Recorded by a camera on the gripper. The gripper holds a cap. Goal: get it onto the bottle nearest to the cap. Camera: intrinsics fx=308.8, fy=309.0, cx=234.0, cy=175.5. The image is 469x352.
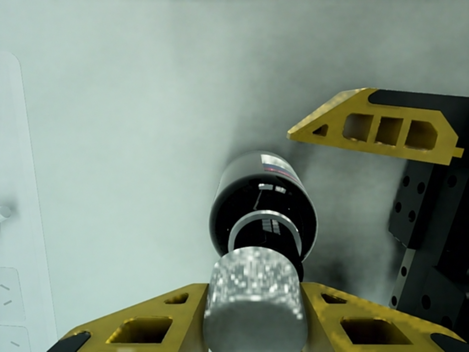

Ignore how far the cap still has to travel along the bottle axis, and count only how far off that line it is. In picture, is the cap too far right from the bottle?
No

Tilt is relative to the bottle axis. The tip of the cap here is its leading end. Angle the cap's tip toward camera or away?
away
